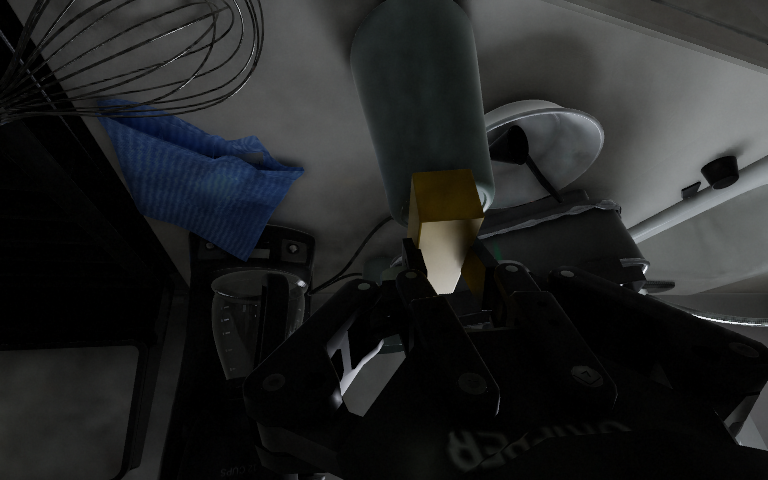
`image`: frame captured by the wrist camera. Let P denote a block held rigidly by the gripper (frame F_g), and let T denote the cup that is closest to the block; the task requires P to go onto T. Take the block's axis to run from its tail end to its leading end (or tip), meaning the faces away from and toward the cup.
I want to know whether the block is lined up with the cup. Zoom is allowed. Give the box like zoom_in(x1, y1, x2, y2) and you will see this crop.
zoom_in(350, 130, 580, 360)
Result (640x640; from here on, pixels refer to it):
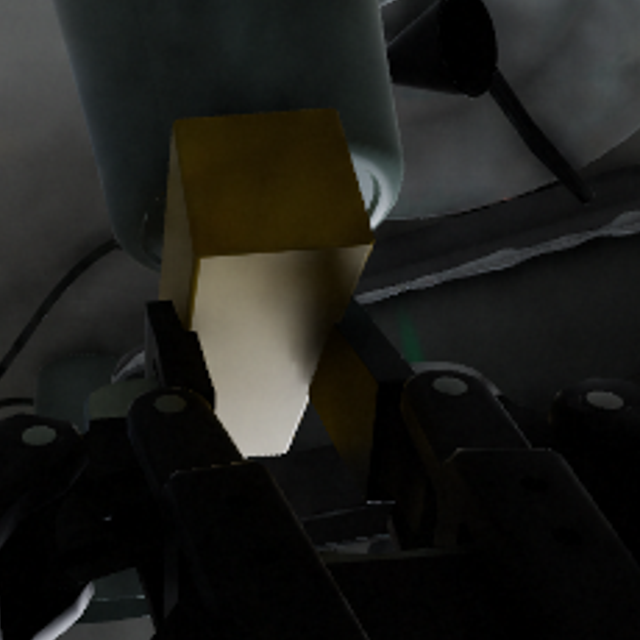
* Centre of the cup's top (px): x=257, y=216
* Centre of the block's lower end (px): x=228, y=254
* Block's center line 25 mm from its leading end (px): x=249, y=366
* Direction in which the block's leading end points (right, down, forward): [-0.08, -0.85, 0.52]
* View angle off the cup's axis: 59.9 degrees
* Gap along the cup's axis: 7 mm
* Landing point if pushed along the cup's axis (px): x=223, y=225
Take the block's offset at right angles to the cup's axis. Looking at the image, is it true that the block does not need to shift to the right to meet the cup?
No
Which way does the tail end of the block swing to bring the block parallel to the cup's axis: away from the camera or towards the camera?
Away
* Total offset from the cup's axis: 7 mm
